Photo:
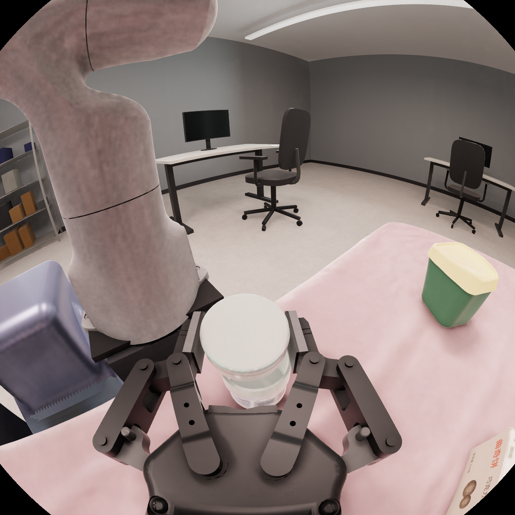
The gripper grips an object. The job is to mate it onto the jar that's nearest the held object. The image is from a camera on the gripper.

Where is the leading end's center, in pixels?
[245, 342]
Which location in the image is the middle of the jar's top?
[254, 359]
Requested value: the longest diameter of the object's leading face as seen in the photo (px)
81
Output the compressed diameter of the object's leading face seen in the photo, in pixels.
72
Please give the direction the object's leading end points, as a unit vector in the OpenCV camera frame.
[0.00, 0.72, 0.69]
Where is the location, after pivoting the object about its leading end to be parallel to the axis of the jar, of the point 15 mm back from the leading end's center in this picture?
[243, 328]
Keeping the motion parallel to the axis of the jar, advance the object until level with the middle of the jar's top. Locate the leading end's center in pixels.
[247, 352]
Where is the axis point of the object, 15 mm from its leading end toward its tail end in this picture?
[244, 332]
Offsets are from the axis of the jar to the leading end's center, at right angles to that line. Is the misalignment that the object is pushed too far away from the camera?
Yes
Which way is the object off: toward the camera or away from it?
Away from the camera, 7 mm.
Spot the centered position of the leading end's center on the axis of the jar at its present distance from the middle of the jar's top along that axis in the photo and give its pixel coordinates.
[253, 349]
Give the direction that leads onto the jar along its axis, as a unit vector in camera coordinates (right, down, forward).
[0.05, 0.85, 0.53]
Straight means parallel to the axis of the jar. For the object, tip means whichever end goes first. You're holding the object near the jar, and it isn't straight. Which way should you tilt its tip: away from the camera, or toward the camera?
toward
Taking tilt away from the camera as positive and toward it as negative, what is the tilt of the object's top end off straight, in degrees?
-12°
